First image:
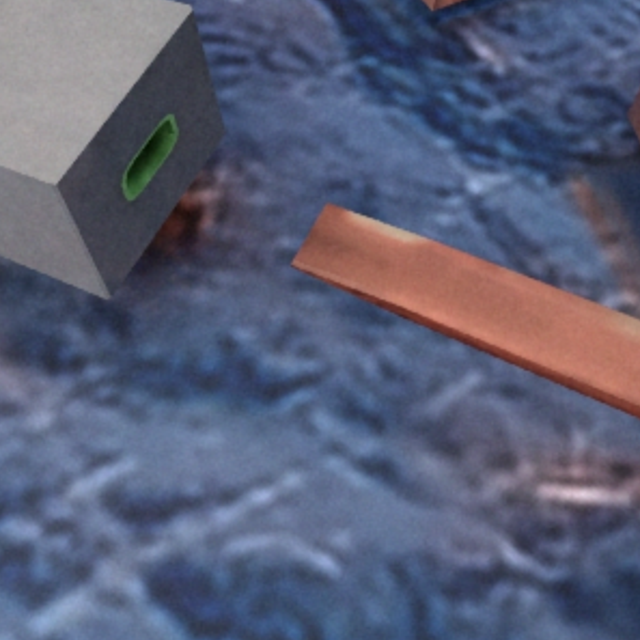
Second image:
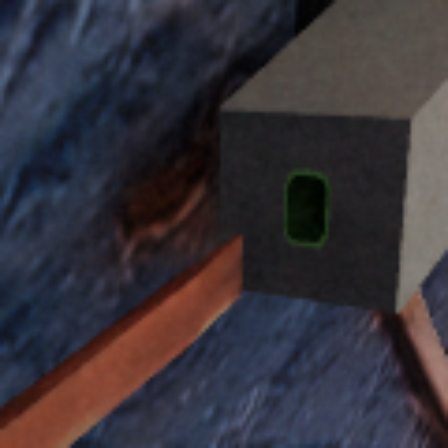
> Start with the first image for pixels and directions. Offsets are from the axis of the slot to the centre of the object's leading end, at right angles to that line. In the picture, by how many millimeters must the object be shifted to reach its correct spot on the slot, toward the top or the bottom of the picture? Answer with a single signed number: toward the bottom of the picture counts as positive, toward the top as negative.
-3 mm
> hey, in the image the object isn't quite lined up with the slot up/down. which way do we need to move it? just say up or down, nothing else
up
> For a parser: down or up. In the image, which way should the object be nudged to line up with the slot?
up
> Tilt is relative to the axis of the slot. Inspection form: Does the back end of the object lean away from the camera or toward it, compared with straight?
The back end leans 7° away from the camera.
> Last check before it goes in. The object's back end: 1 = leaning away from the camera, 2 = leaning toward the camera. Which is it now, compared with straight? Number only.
1
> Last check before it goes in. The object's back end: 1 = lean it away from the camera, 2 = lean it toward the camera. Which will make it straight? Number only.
2
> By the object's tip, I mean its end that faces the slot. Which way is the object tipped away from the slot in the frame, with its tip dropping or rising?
rising
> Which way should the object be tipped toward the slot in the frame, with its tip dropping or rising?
dropping
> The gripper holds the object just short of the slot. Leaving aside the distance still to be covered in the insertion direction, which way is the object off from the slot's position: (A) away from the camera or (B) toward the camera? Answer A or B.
B
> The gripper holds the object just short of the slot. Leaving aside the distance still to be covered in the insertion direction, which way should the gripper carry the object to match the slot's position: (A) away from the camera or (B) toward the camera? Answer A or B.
A
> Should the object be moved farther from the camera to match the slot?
Yes
